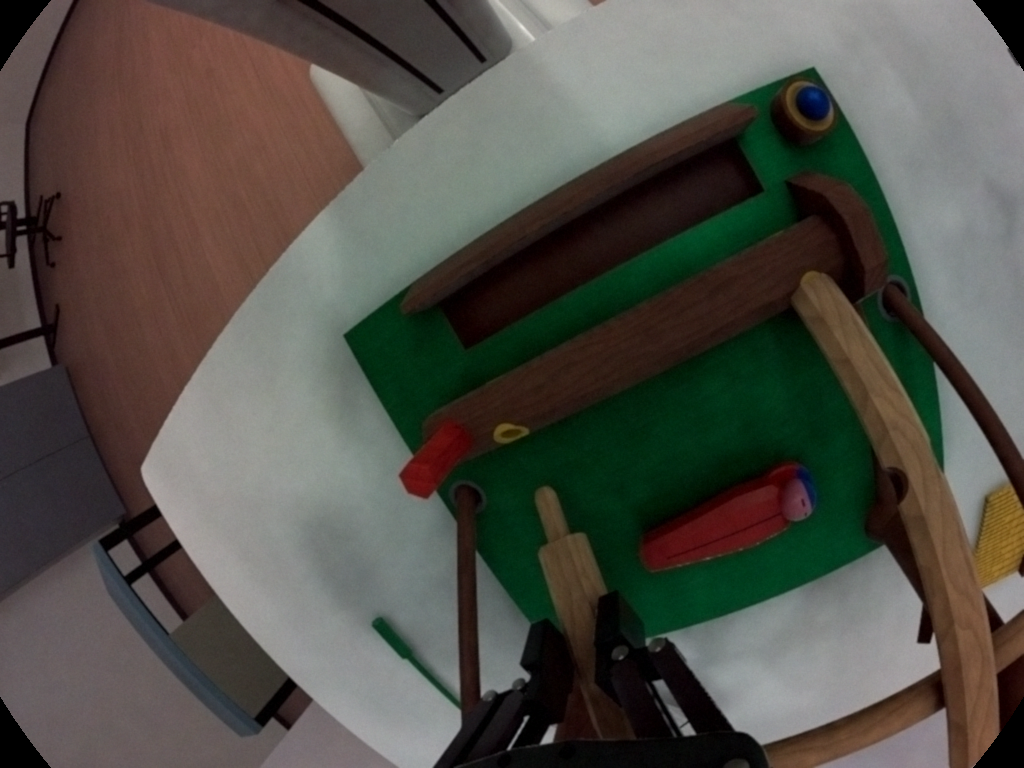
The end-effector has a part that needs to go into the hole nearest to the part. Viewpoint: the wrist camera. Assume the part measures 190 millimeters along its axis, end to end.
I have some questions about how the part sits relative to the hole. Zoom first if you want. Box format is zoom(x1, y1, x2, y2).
zoom(420, 390, 630, 600)
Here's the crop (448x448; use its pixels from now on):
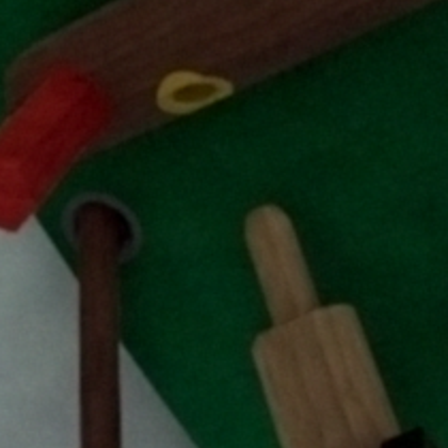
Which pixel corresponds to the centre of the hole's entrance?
(194, 95)
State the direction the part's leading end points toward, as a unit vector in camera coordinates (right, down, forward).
[-0.25, -0.72, 0.65]
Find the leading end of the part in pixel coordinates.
(262, 213)
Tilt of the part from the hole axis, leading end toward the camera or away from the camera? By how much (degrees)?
8.6 deg away
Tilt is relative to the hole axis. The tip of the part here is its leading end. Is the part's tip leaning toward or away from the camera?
It's leaning away from the camera.
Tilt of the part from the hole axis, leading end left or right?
Left
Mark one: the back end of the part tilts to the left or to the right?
right
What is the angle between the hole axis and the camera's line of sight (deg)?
64.6
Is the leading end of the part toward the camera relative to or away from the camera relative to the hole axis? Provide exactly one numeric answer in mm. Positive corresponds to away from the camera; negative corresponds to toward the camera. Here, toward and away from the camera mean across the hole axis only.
+1.9
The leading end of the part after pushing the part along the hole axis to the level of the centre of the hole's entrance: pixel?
(235, 91)
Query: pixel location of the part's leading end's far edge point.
(264, 222)
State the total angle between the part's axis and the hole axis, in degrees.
10.1
